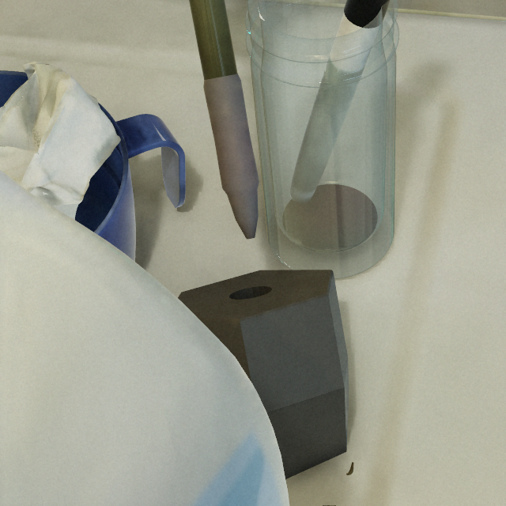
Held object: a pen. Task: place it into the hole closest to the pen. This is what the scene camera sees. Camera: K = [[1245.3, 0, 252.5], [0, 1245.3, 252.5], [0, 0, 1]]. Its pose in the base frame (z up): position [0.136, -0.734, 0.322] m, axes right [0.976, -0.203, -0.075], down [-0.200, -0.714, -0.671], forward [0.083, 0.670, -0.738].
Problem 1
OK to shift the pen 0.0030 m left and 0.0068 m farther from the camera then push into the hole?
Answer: No. That move goes the wrong way. Tilt the pen's tail end 3.7 degrees closer to the camera, pivoting on its leading end. Move the pen 0.0030 m left and 0.0068 m closer to the camera. Then push it straight in.
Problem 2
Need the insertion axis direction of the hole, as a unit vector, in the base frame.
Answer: [0.00, -0.58, -0.82]
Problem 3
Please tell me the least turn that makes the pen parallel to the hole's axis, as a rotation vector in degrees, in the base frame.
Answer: [4, 0, 0]
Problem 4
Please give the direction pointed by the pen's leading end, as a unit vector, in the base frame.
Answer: [0.00, -0.63, -0.78]
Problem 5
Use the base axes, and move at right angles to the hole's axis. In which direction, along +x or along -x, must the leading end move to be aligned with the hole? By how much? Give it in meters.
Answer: -x, 0.0035 m
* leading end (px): [250, 238]
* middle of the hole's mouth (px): [250, 292]
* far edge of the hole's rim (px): [249, 287]
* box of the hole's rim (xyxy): [229, 286, 272, 299]
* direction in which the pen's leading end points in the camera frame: [0.18, 0.97, 0.15]
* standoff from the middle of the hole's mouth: 0.0146 m
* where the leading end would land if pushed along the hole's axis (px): [259, 285]
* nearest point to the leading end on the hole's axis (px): [241, 244]
